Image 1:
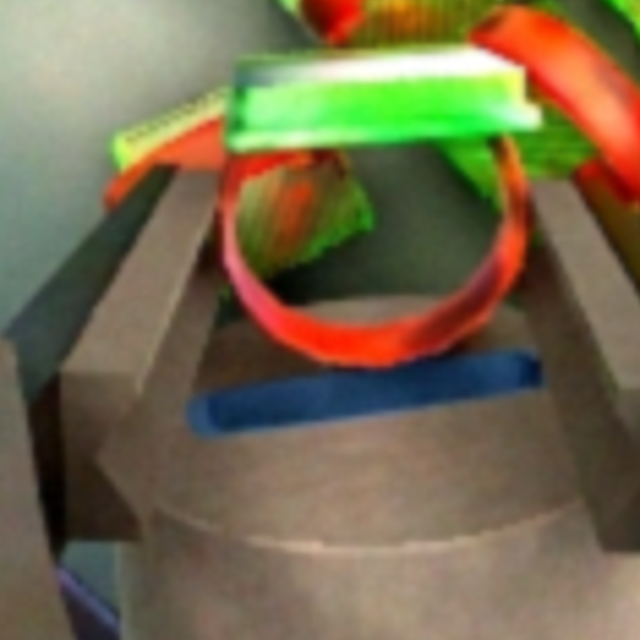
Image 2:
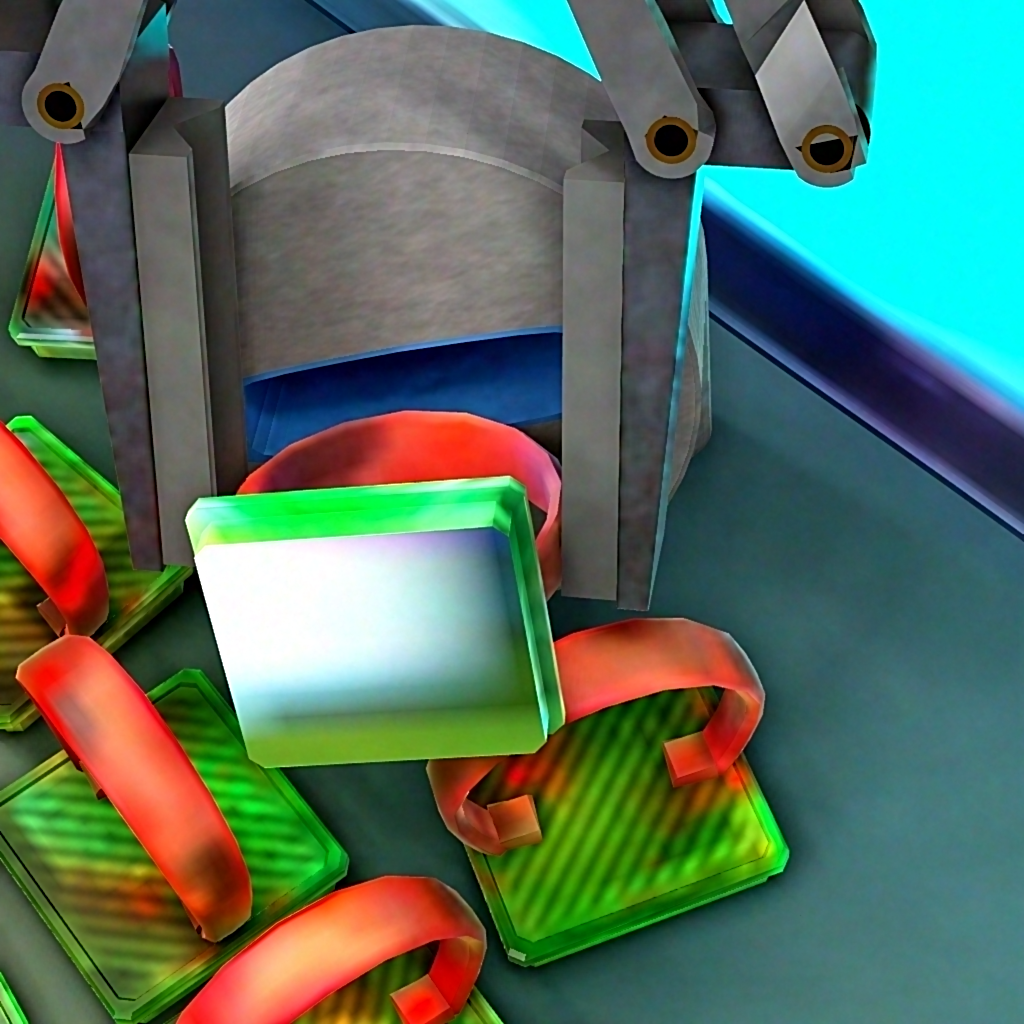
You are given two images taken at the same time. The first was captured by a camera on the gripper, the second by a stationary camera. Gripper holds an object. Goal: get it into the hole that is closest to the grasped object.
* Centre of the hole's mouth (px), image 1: (380, 388)
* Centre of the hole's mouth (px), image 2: (414, 395)
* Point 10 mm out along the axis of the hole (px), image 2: (406, 436)
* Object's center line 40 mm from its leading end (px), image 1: (368, 112)
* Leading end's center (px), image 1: (379, 357)
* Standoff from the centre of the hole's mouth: 2.3 mm
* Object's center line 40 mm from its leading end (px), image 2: (381, 614)
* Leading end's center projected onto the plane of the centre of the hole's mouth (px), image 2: (416, 431)
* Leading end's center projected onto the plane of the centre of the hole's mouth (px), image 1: (380, 371)
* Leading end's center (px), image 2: (414, 440)
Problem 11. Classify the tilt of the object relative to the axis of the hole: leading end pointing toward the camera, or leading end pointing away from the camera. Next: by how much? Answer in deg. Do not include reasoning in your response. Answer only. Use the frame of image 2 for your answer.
Away, 1°
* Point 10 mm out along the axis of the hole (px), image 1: (377, 326)
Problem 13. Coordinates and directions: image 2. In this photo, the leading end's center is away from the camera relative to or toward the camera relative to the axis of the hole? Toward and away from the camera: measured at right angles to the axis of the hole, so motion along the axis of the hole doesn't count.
Away
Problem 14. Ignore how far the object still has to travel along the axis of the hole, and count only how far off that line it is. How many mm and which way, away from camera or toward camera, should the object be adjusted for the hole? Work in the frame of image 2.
6.2 mm toward the camera.
